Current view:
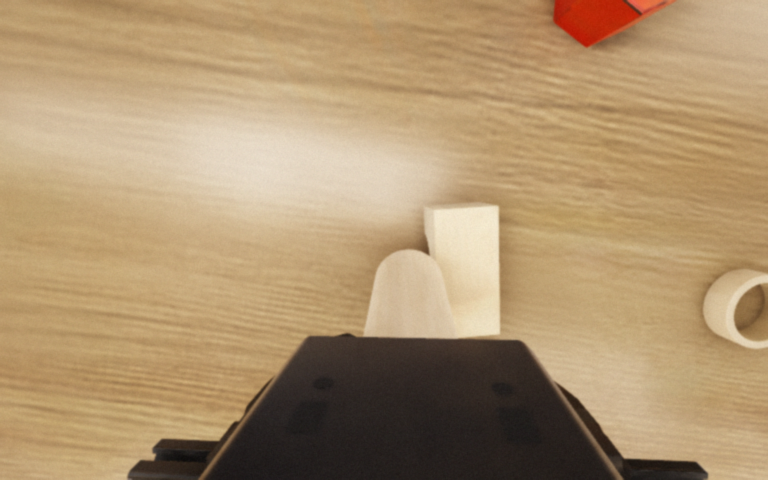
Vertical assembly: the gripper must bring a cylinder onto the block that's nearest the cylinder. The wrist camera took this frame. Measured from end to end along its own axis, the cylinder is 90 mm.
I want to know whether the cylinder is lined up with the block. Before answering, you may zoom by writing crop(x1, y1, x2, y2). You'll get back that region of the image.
crop(270, 130, 560, 420)
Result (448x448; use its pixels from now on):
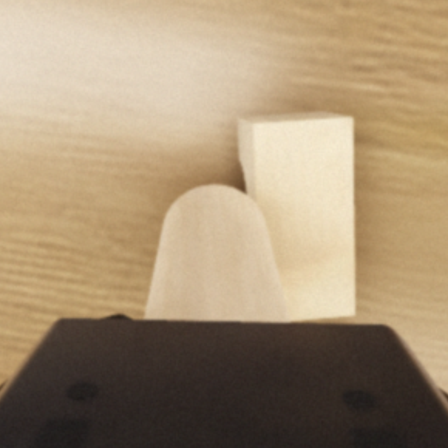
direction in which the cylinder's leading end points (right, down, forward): [0.05, -0.28, 0.96]
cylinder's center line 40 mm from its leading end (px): (216, 299)
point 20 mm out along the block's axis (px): (326, 240)
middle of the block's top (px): (306, 222)
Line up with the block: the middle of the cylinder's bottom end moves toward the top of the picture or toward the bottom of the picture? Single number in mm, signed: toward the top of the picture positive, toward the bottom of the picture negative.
+1.3
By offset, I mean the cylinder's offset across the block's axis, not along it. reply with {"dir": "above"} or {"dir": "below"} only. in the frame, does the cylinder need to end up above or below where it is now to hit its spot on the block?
{"dir": "above"}
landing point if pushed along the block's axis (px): (212, 228)
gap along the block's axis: 5.5 mm
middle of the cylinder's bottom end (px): (214, 233)
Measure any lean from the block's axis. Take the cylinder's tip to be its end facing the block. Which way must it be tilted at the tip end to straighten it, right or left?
left
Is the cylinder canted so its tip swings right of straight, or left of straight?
Right
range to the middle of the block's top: 18.9 cm
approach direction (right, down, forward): [-0.06, -0.15, 0.99]
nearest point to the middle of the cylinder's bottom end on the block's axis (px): (311, 227)
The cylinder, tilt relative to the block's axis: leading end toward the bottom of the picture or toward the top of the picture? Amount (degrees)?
up, 7°
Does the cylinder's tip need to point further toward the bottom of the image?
Yes
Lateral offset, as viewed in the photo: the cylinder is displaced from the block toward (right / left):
Left
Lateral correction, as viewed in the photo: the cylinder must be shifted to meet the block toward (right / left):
Right
